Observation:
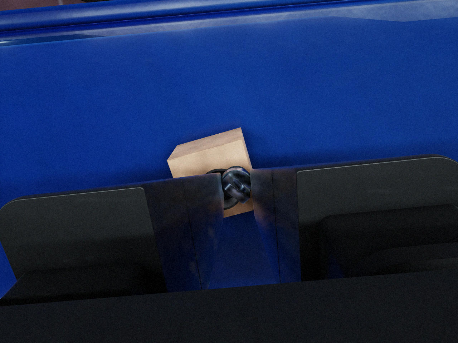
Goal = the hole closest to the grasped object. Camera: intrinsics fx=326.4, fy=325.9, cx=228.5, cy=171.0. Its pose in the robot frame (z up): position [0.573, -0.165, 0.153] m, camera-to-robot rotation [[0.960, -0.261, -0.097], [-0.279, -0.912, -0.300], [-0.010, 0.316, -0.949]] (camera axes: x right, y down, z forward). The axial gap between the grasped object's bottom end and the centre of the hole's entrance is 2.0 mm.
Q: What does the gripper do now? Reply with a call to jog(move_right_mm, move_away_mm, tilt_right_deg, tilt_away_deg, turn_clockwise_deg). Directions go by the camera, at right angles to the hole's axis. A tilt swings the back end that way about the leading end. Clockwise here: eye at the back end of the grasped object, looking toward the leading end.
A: jog(-6.2, 6.8, -1, -10, 0)
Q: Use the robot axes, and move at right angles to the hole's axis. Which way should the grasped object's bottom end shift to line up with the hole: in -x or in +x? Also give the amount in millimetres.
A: -x, 8.0 mm
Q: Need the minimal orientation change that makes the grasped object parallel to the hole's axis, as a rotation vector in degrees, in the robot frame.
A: [-9, 2, 0]
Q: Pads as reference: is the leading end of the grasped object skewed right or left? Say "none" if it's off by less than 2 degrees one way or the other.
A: none
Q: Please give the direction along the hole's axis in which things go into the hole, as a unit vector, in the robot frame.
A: [0.00, 0.00, -1.00]
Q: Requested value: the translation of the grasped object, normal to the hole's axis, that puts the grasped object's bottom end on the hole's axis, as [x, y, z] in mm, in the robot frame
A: [-8.0, -4.5, 0.0]
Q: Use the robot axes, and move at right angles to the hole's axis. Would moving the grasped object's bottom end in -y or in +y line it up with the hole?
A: -y
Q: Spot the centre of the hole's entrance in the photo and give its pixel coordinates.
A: (220,189)
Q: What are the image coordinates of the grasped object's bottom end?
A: (236,176)
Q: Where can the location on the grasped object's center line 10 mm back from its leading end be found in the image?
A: (236,189)
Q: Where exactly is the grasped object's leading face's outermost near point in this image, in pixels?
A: (236,165)
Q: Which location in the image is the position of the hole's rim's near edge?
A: (221,170)
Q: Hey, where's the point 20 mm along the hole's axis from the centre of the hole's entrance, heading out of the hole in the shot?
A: (218,210)
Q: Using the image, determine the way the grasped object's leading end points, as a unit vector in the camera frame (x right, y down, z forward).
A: [0.00, -0.47, 0.88]
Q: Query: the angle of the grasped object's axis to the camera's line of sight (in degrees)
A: 29 degrees
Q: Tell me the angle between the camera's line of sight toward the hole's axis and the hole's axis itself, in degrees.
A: 22 degrees
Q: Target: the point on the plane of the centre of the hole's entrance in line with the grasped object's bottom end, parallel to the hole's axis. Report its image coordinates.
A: (236,175)
